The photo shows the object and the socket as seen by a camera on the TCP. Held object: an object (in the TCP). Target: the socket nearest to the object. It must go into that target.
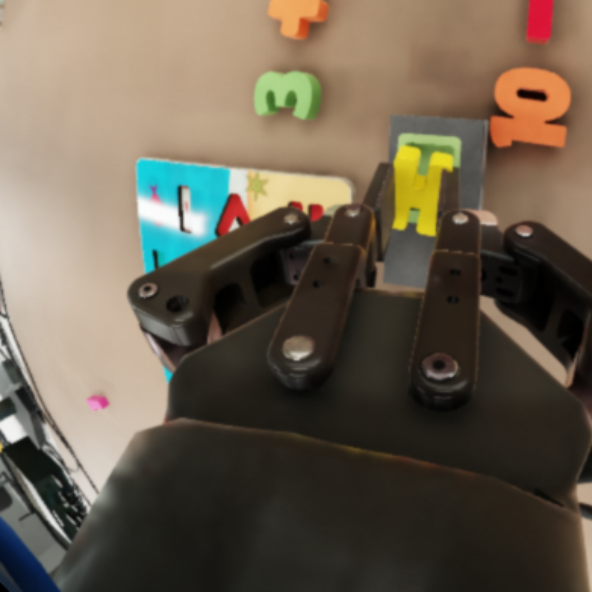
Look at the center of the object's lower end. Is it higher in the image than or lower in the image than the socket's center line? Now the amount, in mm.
higher, 0.5 mm
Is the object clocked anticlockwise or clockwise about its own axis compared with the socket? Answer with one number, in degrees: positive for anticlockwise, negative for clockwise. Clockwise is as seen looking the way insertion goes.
-9
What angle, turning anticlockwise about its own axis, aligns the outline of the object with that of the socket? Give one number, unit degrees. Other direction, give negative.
9
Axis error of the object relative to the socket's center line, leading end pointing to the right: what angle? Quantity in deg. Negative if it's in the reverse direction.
-6
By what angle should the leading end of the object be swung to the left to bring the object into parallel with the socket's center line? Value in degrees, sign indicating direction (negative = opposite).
-6
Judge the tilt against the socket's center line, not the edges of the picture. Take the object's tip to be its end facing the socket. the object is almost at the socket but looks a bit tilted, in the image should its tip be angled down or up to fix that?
its tip should be angled down.
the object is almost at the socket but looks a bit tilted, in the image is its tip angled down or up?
its tip is angled up.
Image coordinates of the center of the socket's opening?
(426, 180)
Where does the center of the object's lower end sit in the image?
(420, 184)
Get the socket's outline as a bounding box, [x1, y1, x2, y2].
[400, 142, 454, 218]
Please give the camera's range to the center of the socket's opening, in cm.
18.7 cm
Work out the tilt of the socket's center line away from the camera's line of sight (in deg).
14 deg
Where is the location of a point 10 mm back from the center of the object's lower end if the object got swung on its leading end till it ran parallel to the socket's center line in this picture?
(414, 188)
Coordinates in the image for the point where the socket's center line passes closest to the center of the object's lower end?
(419, 185)
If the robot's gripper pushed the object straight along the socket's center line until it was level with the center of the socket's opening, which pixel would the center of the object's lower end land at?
(427, 179)
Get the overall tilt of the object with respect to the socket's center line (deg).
19 deg
